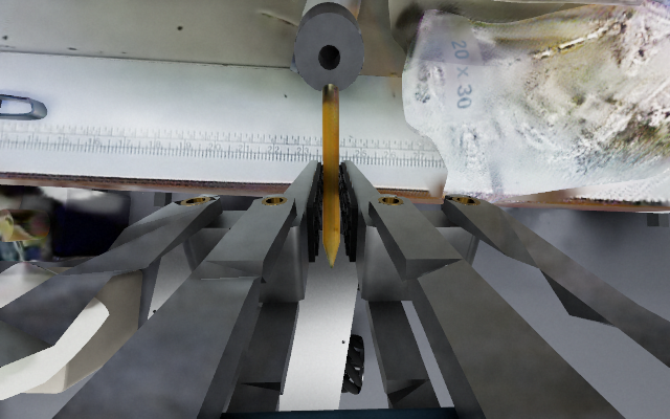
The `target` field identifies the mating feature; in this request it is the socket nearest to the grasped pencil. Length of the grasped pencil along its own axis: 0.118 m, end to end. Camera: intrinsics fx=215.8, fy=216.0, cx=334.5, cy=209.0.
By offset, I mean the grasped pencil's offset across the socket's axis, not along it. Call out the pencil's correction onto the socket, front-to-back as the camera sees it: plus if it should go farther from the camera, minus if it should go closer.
-9.1 mm

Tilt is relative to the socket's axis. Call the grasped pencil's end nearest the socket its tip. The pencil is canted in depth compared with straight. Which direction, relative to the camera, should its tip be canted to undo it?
Away from the camera
